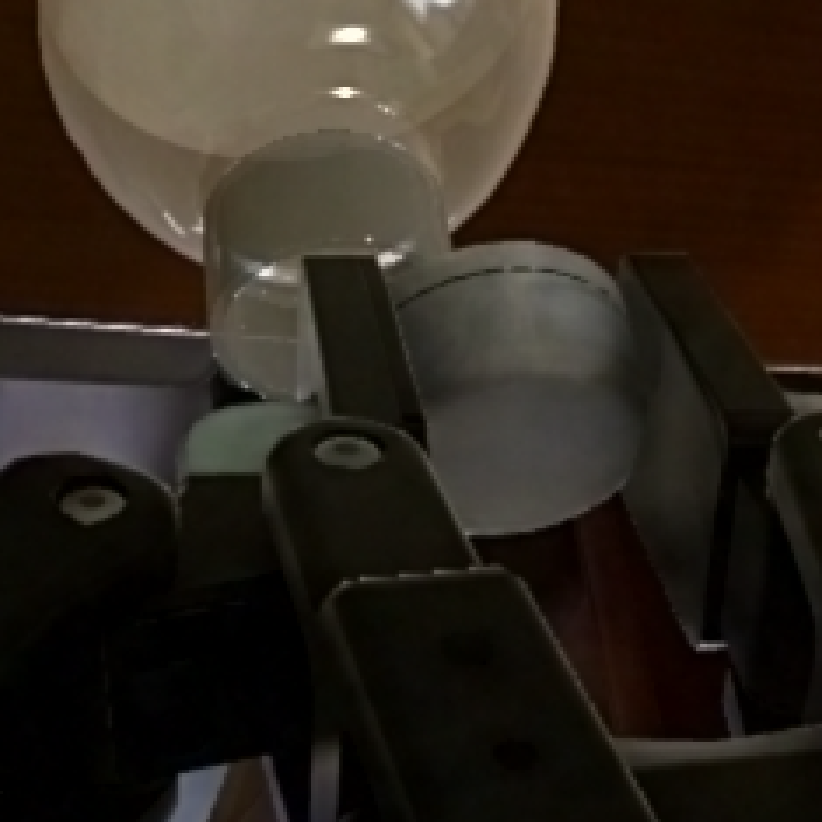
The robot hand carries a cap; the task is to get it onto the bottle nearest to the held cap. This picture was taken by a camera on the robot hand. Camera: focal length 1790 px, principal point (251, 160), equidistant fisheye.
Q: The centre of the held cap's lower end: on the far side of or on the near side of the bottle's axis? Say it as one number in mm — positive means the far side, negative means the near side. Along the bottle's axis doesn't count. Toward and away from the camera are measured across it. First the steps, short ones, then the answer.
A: Leading end at (489, 334), bottle at (336, 327)
Gap along the axis ≈ 8.5 mm
Pushed straight on, it lands at (477, 271)
Its miss has a component of 32.9 px to the near side
Scale that way ≈ 6.69 px/mm
Offset = 32.9 / 6.69 = 4.9 mm
Answer: -4.9
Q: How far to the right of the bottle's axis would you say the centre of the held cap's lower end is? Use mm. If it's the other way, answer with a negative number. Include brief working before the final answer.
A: Leading end at (489, 334), bottle at (336, 327)
Gap along the axis ≈ 8.5 mm
Pushed straight on, it lands at (477, 271)
Its miss has a component of 147.7 px right
Scale that way ≈ 9.95 px/mm
Offset = 147.7 / 9.95 = 14.8 mm
Answer: 14.8
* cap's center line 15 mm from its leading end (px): (513, 457)
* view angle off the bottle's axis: 48°
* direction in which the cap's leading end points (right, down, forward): [-0.06, -0.68, 0.73]
